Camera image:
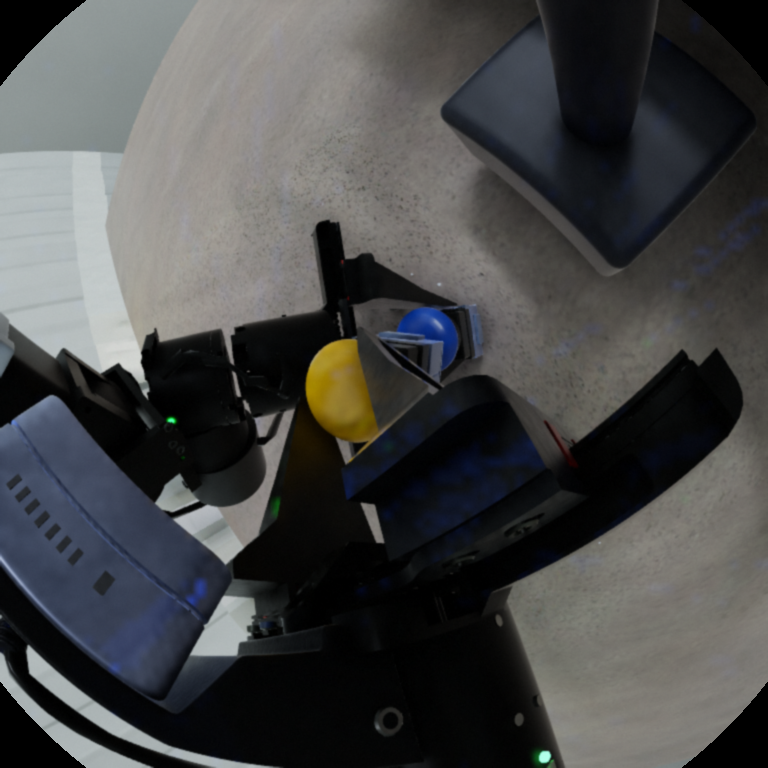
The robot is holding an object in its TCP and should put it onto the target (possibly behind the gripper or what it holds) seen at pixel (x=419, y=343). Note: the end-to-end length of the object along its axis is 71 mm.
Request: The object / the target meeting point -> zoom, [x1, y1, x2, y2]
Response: [280, 270, 470, 460]
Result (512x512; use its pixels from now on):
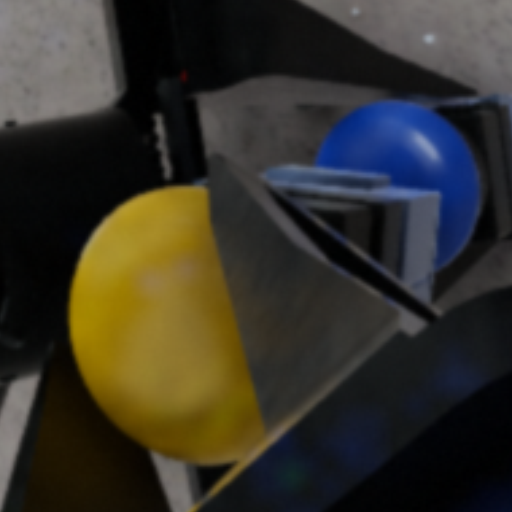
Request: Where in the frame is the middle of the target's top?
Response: (376, 198)
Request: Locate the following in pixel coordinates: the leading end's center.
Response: (342, 269)
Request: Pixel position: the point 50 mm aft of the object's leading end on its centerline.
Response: (225, 315)
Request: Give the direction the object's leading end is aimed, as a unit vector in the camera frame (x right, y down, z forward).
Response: [0.43, -0.18, 0.89]
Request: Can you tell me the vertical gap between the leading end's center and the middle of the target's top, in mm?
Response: 16 mm
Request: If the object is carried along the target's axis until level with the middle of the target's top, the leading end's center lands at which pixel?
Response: (375, 255)
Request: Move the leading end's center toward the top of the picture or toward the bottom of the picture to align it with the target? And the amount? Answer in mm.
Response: Up, 12 mm
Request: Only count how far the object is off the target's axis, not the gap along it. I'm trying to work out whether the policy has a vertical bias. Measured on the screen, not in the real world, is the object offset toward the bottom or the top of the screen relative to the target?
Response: Bottom
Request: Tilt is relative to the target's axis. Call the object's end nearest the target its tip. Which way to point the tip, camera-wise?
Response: Toward the camera.
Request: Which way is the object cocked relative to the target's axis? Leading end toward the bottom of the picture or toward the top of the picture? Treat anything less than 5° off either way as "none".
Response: none
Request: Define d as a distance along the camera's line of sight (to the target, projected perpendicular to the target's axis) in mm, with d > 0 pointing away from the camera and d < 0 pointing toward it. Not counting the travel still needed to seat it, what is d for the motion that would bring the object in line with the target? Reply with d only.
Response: -5
